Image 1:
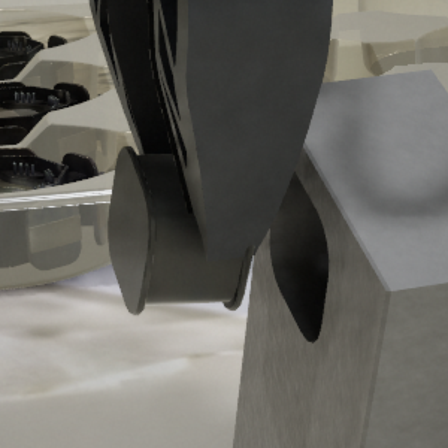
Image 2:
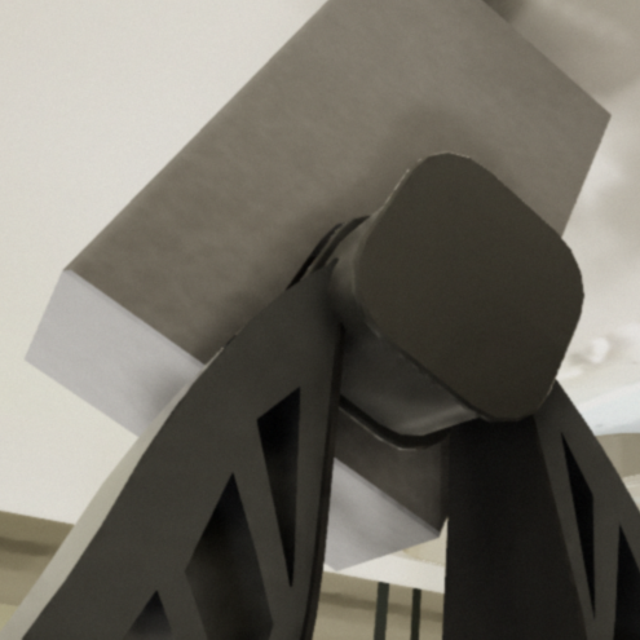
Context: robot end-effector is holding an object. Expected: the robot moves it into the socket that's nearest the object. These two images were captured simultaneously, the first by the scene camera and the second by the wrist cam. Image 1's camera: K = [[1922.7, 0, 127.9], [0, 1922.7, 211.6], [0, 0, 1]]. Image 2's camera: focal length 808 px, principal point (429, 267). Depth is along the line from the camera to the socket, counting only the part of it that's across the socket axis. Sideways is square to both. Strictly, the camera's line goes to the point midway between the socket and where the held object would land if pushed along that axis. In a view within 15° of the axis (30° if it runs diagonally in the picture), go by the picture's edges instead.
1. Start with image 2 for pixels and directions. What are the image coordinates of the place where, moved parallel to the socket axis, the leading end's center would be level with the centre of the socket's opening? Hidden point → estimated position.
(340, 367)

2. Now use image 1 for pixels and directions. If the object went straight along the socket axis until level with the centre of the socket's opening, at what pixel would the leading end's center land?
(307, 216)

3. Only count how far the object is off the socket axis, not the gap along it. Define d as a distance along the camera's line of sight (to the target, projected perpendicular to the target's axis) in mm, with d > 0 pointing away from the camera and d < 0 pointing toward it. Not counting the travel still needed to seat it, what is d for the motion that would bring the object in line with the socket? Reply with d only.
9

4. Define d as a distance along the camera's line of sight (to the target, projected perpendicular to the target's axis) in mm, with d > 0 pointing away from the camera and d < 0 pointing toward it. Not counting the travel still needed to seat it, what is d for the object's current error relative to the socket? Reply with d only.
-9

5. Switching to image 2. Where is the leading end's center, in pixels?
(388, 331)

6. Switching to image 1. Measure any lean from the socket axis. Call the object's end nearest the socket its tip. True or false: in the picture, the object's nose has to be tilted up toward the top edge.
True

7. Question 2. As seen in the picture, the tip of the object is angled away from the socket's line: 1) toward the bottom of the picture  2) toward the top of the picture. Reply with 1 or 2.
1

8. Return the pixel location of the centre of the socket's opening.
(297, 252)

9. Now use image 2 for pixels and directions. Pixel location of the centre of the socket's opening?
(383, 322)

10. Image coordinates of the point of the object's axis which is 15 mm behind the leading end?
(451, 296)

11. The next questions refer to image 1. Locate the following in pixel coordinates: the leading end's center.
(236, 226)

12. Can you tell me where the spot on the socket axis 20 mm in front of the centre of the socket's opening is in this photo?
(199, 267)

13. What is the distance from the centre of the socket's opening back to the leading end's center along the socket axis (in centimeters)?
1.4

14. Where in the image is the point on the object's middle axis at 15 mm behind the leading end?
(158, 229)

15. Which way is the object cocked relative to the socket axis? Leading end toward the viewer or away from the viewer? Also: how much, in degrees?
1° away

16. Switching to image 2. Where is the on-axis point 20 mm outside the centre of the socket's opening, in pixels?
(454, 267)

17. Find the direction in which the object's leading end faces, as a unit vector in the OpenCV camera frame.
[-0.53, 0.33, 0.78]

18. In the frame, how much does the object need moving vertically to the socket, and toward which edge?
1 mm, toward the top edge

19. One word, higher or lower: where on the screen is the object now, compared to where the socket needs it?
lower
